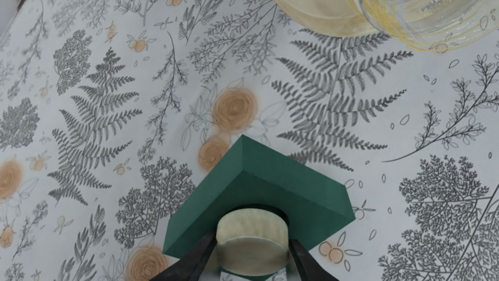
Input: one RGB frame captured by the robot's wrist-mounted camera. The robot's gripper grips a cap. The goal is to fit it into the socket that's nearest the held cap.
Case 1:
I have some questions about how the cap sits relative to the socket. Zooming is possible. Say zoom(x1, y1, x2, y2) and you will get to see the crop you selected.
zoom(140, 141, 280, 281)
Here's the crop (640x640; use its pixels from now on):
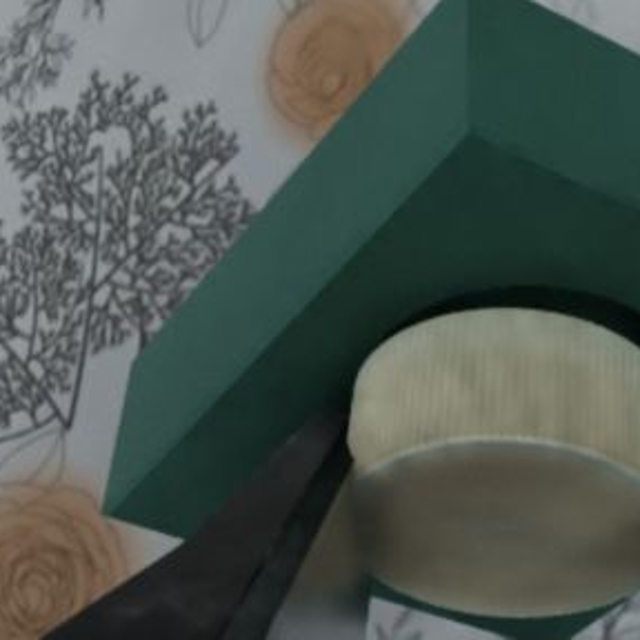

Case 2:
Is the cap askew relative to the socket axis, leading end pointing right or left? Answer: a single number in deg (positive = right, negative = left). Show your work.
Leading end at (513, 406)
10 mm back along its center line: (509, 502)
If it were straight, that would be at (516, 503)
The difference has a component of 6.9 px left
At about 11.12 px/mm, that's 6.9 / 11.12 = 0.6 mm
Its rear end leans asin(0.6 / 10) = 3° that way, so its leading end points right
Answer: 3

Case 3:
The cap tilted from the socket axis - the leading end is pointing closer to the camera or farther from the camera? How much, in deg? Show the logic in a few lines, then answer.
Leading end at (513, 406)
10 mm back along its center line: (509, 502)
If it were straight, that would be at (516, 503)
The difference has a component of 0.7 px closer to the camera
At about 5.88 px/mm, that's 0.7 / 5.88 = 0.1 mm
Its rear end leans asin(0.1 / 10) = 1° that way, so its leading end points farther from the camera
Answer: Farther, 1°

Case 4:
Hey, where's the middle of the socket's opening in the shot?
(523, 385)

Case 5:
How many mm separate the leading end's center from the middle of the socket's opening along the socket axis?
3.6 mm

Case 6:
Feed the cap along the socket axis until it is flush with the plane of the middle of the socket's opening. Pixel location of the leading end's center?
(512, 374)

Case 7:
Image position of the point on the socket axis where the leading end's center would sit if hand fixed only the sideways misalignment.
(524, 418)
